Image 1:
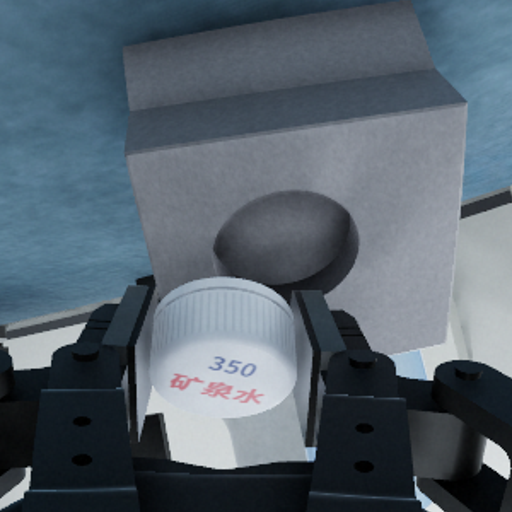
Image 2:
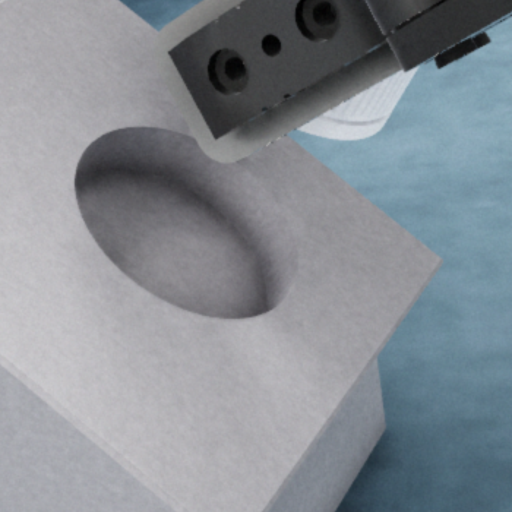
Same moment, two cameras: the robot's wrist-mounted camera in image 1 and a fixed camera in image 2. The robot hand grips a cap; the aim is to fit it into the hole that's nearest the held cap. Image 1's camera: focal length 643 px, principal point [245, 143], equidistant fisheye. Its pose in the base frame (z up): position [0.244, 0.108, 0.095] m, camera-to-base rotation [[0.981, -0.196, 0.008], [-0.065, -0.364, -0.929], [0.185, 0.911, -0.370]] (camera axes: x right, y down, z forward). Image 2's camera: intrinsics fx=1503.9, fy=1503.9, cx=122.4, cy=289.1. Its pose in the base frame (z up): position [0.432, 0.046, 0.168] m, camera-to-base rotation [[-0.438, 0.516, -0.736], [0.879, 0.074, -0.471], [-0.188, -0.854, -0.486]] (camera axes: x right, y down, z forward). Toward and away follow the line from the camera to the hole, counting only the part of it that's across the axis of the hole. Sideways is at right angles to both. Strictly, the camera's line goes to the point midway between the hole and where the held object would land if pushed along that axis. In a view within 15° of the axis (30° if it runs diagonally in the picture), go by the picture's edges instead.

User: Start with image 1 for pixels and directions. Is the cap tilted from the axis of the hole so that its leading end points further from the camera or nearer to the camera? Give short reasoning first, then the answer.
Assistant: If it were straight, the cap would be seen about 44° from end-on
It's seen about 50° from end-on
Its rear end leans 50 - 44 = 6° further from the camera, so its leading end points nearer to the camera
Answer: nearer
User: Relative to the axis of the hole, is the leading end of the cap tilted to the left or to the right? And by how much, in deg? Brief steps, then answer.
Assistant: Leading end at [223, 324]
10 mm back along its center line: [223, 357]
If it were straight, that would be at [227, 354]
The difference has a component of 4.6 px to the left
At about 4.45 px/mm, that's 4.6 / 4.45 = 1.0 mm
Its rear end leans asin(1.0 / 10) = 6° that way, so its leading end points to the right
Answer: 6° right
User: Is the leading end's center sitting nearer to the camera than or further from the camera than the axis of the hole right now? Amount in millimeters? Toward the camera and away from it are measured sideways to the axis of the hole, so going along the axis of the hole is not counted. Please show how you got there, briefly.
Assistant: Image 1: leading end at [223, 324], hole at [286, 253]
Image 2: leading end at [290, 72], hole at [189, 218]
Let g be the gap along the axis, d the offset away from image 1's camera, and s the offset to the right in image 1
s ≈ -18.4 mm
In image 1 it looks 12.8 mm out along the axis: 0.63 g + 0.78 d + 0.07 s = 12.8
In image 2 it looks -0.1 mm across the axis (right is positive): -1.0 d - 0.08 s = -0.1
Solving: g = 20.4 mm, d = 1.6 mm
Answer: 1.6 mm further
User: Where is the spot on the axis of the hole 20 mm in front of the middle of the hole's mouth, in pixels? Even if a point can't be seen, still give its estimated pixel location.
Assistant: [299, 304]
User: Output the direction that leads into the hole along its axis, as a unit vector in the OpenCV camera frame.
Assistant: [-0.10, -0.47, 0.88]
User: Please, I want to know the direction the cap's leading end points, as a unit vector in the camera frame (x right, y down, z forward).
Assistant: [-0.01, -0.56, 0.83]
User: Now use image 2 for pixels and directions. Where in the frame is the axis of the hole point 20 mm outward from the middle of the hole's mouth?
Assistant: [250, 131]
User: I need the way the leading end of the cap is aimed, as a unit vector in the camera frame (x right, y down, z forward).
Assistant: [-0.39, 0.71, 0.59]
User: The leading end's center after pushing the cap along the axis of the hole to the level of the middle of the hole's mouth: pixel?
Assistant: [229, 160]
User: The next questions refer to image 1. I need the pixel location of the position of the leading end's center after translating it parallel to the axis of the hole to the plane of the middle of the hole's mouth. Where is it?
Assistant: [218, 270]
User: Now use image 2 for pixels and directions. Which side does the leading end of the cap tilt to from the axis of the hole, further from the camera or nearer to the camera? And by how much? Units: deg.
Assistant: 6° nearer
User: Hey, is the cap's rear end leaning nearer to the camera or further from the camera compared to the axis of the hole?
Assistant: further
